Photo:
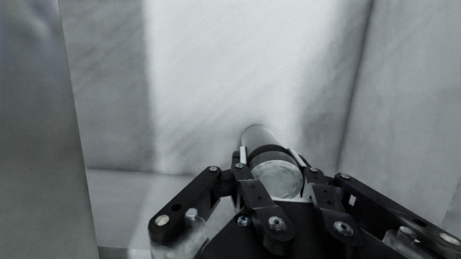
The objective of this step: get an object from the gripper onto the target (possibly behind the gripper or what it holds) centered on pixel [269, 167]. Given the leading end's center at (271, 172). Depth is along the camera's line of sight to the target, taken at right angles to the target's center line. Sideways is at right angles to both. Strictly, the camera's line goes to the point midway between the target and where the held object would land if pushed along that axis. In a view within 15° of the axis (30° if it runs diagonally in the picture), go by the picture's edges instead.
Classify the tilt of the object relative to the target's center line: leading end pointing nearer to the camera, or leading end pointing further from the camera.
nearer

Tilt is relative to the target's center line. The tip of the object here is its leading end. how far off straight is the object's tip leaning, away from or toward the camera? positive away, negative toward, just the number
-9°

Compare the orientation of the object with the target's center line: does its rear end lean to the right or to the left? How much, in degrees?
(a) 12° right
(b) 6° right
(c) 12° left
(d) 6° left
d

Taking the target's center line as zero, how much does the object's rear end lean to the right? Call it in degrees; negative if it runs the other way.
-6

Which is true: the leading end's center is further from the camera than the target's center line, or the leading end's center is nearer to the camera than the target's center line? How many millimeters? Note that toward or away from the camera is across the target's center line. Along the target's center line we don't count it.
2.3 mm further

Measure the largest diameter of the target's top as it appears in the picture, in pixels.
50

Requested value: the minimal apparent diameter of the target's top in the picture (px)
45

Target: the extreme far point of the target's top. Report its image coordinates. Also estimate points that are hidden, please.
(278, 187)

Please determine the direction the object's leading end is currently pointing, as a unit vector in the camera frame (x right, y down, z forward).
[0.06, -0.40, 0.92]

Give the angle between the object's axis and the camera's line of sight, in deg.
39

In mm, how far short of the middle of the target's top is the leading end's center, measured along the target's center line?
4.8 mm

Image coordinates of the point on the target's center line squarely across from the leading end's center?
(270, 170)

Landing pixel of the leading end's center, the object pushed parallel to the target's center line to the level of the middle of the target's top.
(270, 170)
